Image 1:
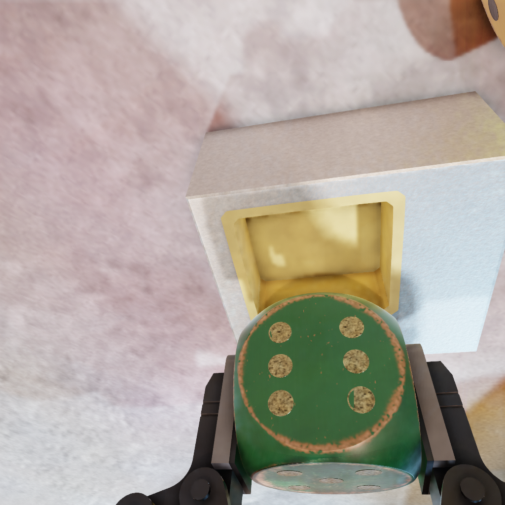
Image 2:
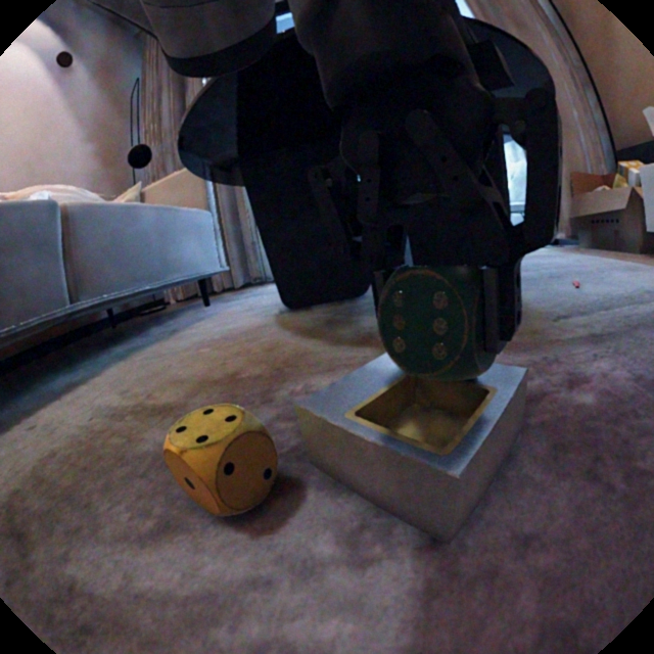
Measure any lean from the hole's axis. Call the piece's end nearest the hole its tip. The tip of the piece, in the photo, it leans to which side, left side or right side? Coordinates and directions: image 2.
left

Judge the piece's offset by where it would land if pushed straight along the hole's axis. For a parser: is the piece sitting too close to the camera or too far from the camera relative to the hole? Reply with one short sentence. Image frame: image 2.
It is too far from the camera.

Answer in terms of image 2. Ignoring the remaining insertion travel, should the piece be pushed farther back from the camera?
No.

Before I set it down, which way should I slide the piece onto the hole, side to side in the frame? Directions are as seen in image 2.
Left

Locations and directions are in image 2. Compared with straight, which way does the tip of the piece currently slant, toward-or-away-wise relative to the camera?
Toward the camera
